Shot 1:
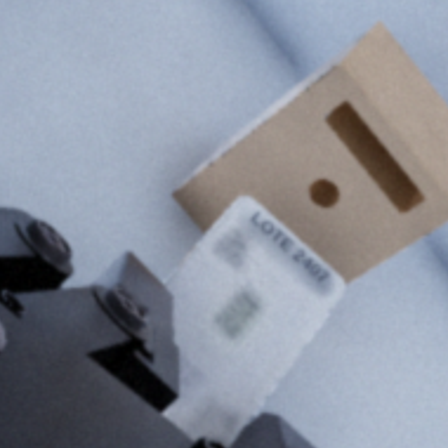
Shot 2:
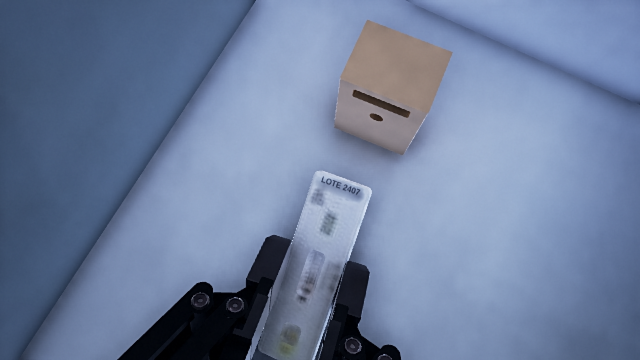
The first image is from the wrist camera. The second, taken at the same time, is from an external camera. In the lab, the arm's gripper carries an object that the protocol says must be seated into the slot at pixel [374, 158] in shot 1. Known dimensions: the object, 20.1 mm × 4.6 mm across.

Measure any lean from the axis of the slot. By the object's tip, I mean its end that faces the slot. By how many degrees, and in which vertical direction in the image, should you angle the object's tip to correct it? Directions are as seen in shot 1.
18° down

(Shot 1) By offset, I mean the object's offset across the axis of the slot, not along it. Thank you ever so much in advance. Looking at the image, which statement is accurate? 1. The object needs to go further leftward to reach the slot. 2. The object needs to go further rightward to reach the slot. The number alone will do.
2

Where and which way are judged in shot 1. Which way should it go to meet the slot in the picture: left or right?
Right

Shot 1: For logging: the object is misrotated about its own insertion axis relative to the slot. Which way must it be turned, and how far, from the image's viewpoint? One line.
clockwise 10 degrees

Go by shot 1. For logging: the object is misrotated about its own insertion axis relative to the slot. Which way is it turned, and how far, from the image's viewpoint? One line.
counterclockwise 10 degrees

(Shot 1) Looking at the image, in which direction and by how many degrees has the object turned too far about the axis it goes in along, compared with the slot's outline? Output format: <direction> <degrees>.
counterclockwise 10

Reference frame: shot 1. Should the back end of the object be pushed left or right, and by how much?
Right, 13°

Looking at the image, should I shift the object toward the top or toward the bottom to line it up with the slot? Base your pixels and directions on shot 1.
Shift it toward the top of the image.

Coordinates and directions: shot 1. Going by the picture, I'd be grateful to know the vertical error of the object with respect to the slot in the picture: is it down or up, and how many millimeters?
Down, 2.4 mm

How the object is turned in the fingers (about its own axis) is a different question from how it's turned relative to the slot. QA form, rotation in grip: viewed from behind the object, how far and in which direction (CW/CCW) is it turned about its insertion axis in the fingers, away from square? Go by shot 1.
11° CCW
